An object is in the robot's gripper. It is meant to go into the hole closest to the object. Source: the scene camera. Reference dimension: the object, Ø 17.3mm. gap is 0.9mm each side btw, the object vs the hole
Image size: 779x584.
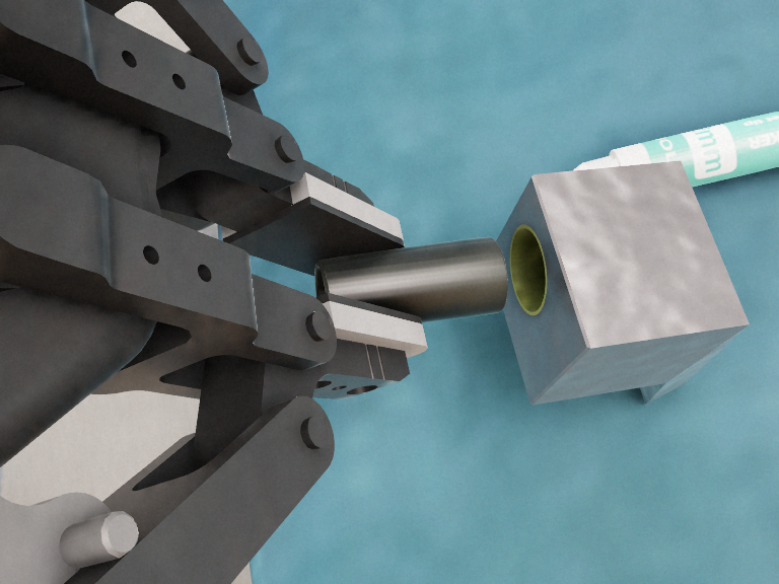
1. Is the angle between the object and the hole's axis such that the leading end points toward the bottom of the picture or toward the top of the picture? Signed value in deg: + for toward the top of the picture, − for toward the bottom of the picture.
0

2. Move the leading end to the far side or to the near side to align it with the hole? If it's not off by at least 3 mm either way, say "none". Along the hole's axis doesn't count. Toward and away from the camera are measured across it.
none

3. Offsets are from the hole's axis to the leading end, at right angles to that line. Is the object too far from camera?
Yes

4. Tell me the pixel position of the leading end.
(493, 274)

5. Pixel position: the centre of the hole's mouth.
(527, 270)

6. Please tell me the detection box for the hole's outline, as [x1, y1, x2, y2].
[511, 228, 545, 311]

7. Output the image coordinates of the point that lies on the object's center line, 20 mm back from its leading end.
(408, 285)

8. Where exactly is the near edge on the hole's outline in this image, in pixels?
(544, 268)

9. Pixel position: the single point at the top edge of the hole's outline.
(522, 228)

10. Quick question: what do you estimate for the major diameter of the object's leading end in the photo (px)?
77

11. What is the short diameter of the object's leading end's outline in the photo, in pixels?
28

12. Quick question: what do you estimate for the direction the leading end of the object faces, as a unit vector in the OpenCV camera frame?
[0.97, -0.13, 0.23]

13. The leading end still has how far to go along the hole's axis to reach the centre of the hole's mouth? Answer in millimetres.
7.8 mm

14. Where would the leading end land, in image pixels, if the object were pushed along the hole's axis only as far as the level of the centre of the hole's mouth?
(525, 270)
